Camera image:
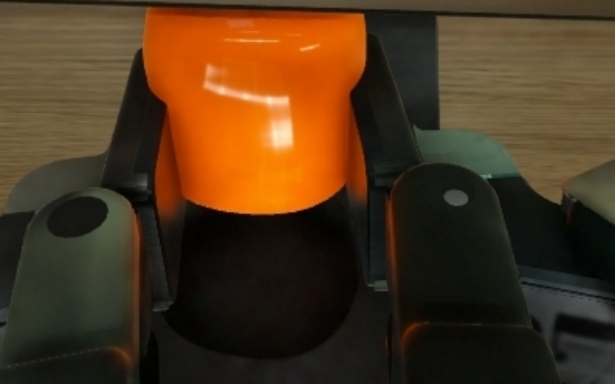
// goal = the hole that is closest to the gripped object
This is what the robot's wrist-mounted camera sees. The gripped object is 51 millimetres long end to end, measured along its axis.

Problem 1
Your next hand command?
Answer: Tilt the gripped object's rear end 12° toward the viewer, pivoting on its leading end. Move the gripped object 0.0027 m to the left and 0.0078 m toward the viewer. Then push it straight in.
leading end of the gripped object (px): (263, 151)
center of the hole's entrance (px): (258, 258)
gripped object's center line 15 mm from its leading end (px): (256, 78)
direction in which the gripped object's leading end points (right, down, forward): [0.05, 0.86, 0.50]
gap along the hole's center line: 0.0200 m
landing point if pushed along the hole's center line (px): (269, 218)
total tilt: 12°
